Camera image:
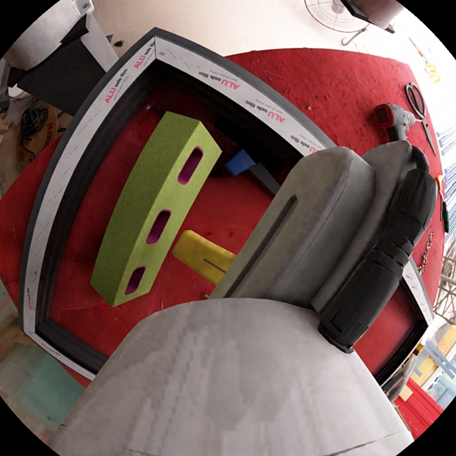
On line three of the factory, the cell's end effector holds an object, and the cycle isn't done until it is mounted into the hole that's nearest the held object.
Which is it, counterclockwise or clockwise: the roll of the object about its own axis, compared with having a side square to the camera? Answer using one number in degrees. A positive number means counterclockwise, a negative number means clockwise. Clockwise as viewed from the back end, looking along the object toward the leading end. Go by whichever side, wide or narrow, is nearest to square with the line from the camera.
11

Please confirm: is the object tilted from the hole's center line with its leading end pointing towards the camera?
yes

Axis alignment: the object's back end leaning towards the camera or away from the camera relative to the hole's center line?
away

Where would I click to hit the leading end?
(179,240)

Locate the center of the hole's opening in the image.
(158,227)

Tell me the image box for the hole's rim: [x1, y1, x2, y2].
[147, 210, 170, 242]

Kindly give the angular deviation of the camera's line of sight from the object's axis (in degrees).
79

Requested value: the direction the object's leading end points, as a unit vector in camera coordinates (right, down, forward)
[-0.85, -0.53, 0.02]

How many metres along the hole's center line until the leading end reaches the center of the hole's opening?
0.0242 m

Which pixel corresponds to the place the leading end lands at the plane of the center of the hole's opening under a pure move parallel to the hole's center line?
(160,227)
